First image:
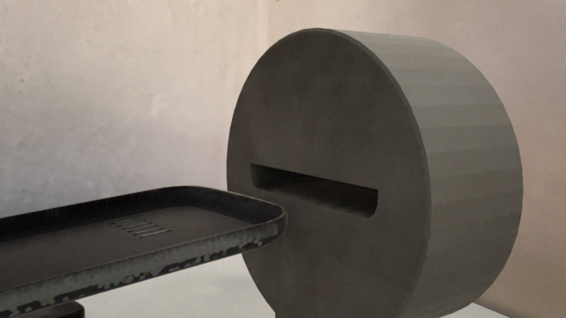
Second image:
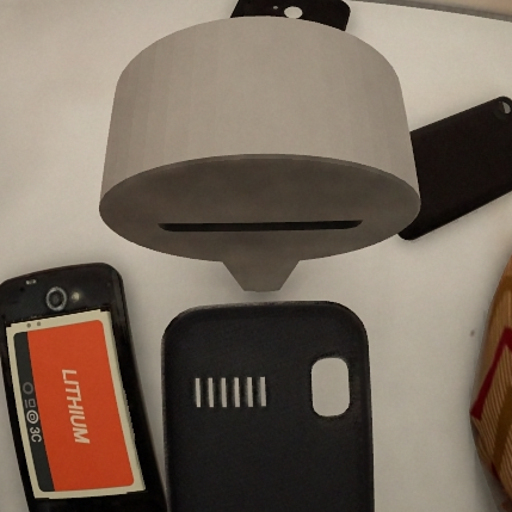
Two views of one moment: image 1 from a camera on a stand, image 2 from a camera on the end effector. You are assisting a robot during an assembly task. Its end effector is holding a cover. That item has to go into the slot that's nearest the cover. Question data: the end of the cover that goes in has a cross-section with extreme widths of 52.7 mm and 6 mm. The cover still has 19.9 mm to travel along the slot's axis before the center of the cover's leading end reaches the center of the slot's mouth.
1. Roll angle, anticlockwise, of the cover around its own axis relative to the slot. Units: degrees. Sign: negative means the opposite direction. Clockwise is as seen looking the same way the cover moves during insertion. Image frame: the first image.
1

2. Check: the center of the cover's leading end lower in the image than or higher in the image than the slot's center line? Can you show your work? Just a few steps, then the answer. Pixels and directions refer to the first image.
Leading end at [243, 204], slot at [305, 188]
Gap along the axis ≈ 19.9 mm
Pushed straight in, it lands at [306, 196]
Its miss has a component of 8.3 px toward the bottom of the picture
Scale that way ≈ 3.71 px/mm
Offset = 8.3 / 3.71 = 2.2 mm
Final answer: Lower

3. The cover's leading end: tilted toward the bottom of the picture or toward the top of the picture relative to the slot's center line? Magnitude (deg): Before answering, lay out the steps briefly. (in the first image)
Leading end at [243, 204]
50 mm back along its center line: [35, 252]
If it were straight, that would be at [31, 231]
The difference has a component of 21.4 px toward the bottom of the picture
At about 5.02 px/mm, that's 21.4 / 5.02 = 4.3 mm
Its back end leans asin(4.3 / 50) = 5° that way, so its leading end points toward the top of the picture
Final answer: Up, 5°

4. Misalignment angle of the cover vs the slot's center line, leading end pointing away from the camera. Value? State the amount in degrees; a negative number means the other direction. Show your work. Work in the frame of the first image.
Leading end at [243, 204]
50 mm back along its center line: [35, 252]
If it were straight, that would be at [31, 231]
The difference has a component of 0.1 px nearer to the camera
At about 1.18 px/mm, that's 0.1 / 1.18 = 0.1 mm
Its back end leans asin(0.1 / 50) = 0° that way
Final answer: 0
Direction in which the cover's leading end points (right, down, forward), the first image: [0.79, -0.15, 0.59]
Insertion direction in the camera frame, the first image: [0.81, -0.06, 0.59]
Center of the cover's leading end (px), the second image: [262, 302]
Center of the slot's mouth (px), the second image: [260, 226]
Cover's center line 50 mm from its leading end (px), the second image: [270, 488]
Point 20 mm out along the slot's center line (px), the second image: [261, 301]
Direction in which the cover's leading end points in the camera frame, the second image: [-0.04, -0.94, 0.34]
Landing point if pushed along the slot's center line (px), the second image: [261, 229]

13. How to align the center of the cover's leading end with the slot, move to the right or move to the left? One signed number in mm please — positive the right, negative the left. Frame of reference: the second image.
-0.4
